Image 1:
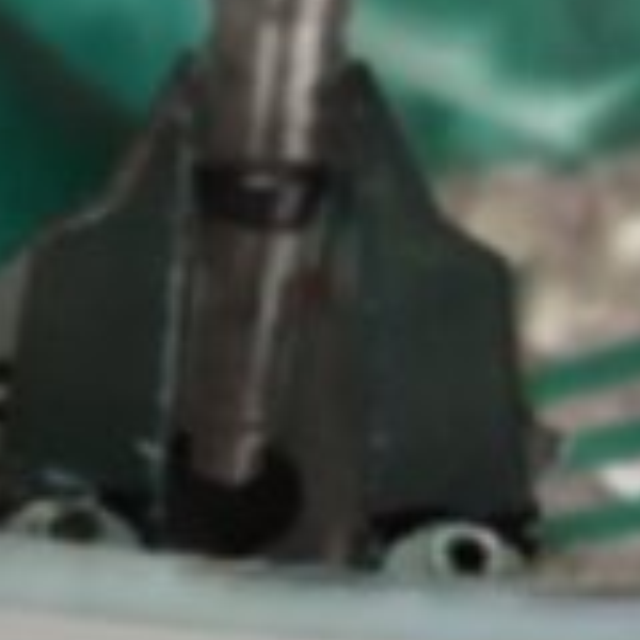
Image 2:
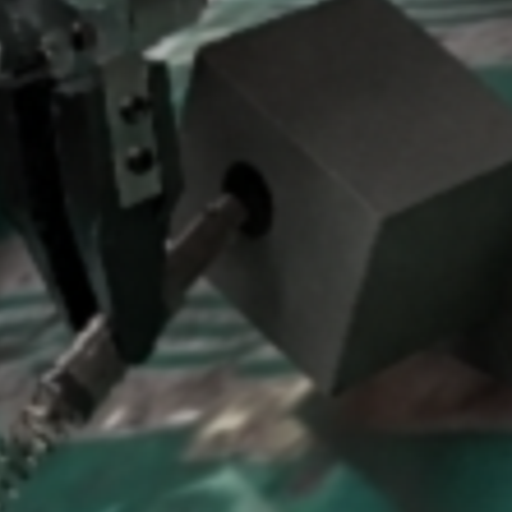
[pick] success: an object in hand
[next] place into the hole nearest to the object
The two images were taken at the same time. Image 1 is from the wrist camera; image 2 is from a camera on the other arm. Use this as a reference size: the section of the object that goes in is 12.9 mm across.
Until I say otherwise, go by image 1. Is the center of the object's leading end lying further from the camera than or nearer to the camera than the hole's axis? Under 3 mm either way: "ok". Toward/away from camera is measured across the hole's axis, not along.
ok

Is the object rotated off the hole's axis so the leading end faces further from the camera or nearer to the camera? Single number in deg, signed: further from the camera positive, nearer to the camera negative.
-23

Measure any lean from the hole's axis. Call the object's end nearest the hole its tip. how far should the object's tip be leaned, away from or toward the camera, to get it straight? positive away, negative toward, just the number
+23°
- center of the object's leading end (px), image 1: [224, 467]
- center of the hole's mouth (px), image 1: [218, 489]
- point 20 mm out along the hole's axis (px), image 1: [237, 355]
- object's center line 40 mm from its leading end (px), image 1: [270, 84]
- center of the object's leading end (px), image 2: [235, 206]
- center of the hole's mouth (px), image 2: [247, 200]
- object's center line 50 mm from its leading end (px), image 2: [78, 383]
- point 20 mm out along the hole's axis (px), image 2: [174, 234]
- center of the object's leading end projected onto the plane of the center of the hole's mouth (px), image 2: [246, 200]
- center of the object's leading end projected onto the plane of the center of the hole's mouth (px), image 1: [221, 487]

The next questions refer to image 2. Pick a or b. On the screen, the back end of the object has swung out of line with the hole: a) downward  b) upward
a
